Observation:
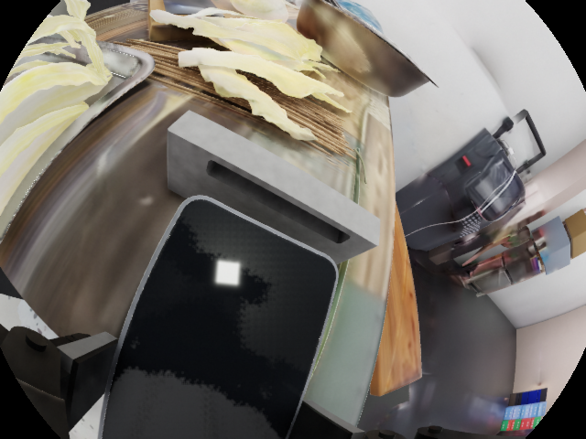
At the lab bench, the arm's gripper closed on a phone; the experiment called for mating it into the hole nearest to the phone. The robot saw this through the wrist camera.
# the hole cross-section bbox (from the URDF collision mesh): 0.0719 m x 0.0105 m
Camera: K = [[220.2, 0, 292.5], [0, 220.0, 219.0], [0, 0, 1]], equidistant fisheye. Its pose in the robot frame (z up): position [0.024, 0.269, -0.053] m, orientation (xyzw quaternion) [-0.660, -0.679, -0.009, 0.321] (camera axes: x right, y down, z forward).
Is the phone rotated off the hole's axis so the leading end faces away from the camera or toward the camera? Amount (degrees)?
6° toward
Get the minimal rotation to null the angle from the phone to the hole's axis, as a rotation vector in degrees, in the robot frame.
[-2, -5, -1]
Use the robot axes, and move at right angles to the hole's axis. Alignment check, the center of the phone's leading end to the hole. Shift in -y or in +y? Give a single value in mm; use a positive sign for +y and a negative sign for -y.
0
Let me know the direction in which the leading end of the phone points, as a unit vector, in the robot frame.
[-0.93, 0.36, 0.10]
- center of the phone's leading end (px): (269, 230)
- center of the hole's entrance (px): (280, 205)
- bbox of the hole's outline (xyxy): [205, 158, 352, 244]
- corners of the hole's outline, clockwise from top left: (208, 158), (352, 237), (338, 244), (205, 173)
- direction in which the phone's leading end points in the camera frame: [0.29, -0.83, 0.47]
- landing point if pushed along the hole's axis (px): (279, 205)
